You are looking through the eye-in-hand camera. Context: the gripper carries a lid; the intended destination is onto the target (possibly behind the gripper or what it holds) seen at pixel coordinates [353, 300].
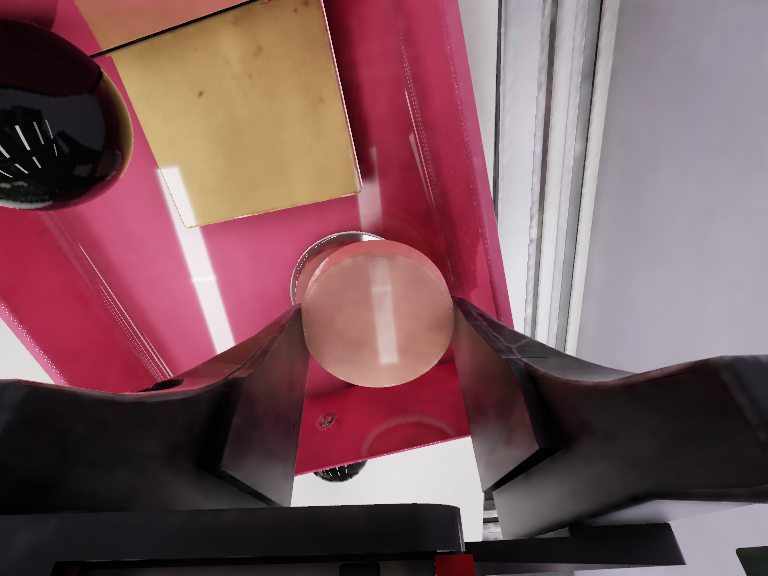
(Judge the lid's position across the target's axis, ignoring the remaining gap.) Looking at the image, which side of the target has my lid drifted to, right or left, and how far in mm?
Right, 9.7 mm
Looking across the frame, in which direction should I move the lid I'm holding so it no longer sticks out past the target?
To the left.
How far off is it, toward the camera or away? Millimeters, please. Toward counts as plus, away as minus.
+2.5 mm
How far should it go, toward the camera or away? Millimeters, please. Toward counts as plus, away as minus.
-2.5 mm
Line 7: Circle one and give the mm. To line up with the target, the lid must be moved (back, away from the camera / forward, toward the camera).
Back, away from the camera, 2.5 mm
